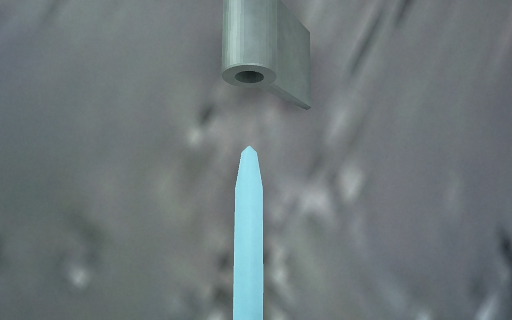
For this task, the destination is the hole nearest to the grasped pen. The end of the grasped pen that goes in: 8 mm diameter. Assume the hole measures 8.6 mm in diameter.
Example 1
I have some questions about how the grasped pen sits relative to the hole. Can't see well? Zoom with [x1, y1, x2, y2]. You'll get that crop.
[160, 10, 390, 240]
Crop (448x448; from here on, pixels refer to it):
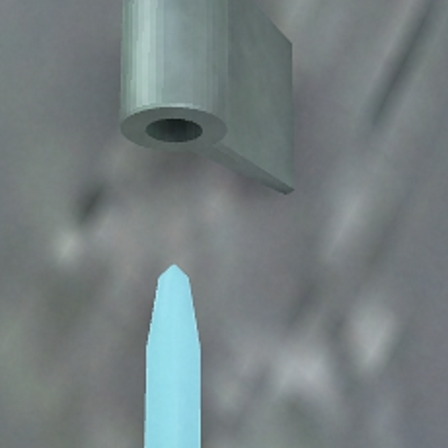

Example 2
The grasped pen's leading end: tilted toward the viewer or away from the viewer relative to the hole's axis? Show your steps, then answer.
If it were straight, the grasped pen would be seen about 78° from end-on
It's seen about 83° from end-on
Its rear end leans 83 - 78 = 5° away from the viewer, so its leading end points toward the viewer
=> toward

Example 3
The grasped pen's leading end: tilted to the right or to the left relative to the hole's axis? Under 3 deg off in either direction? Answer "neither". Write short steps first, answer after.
Leading end at [173, 263]
20 mm back along its center line: [172, 395]
If it were straight, that would be at [172, 396]
The difference has a component of 0.9 px to the right
At about 6.7 px/mm, that's 0.9 / 6.7 = 0.1 mm
Its rear end leans asin(0.1 / 20) = 0° that way
=> neither

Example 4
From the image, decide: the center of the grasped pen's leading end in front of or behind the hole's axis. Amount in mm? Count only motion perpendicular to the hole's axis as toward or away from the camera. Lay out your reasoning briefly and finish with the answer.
Leading end at [173, 263], hole at [174, 131]
Gap along the axis ≈ 19.8 mm
Pushed straight in, it lands at [175, 140]
Its miss has a component of 9.5 px away from the viewer
Scale that way ≈ 2.62 px/mm
Offset = 9.5 / 2.62 = 3.6 mm
=> 3.6 mm behind

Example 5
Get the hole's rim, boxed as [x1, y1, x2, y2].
[145, 118, 202, 142]

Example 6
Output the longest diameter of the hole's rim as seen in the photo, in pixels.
57

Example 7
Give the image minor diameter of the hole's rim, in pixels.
24

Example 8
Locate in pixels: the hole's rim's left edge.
[145, 130]

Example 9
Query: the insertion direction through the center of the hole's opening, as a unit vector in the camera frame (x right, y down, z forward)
[0.01, -0.99, 0.16]

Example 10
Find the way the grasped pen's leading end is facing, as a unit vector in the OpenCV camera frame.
[0.01, -1.00, 0.07]

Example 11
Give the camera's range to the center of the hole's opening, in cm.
9.7 cm

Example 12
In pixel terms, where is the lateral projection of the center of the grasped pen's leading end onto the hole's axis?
[172, 258]
